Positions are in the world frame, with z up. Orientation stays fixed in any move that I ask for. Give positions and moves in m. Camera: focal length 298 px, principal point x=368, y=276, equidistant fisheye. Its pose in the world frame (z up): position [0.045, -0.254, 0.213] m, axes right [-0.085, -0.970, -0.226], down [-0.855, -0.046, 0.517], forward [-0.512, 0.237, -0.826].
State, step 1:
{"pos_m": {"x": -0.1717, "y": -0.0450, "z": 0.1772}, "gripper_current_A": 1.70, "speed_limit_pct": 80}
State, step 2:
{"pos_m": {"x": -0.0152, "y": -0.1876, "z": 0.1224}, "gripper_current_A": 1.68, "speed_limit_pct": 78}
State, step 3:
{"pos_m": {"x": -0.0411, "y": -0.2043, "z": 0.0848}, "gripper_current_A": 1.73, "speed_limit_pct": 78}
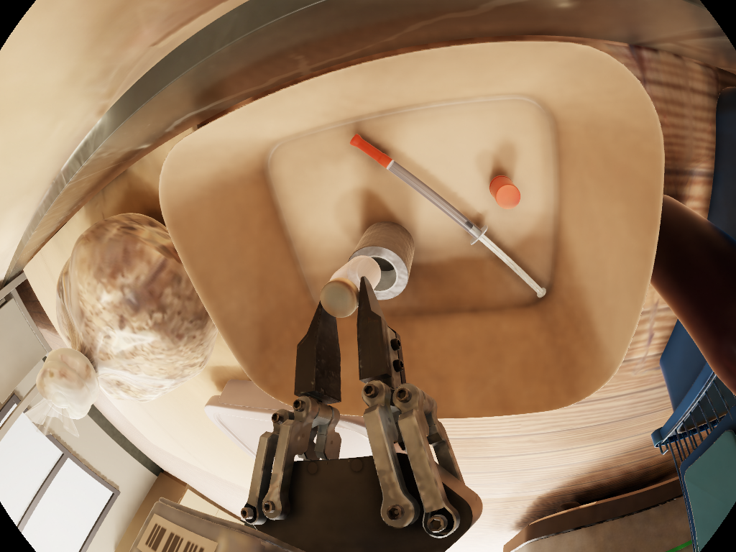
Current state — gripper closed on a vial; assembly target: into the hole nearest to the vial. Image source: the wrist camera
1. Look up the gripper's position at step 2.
{"x": -0.0152, "y": -0.1876, "z": 0.1224}

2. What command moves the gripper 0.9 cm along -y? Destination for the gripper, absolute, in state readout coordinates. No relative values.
{"x": -0.0411, "y": -0.2133, "z": 0.0848}

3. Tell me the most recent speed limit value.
78%

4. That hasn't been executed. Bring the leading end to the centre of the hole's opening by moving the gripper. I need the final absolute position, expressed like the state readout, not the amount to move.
{"x": -0.0442, "y": -0.2119, "z": 0.0820}
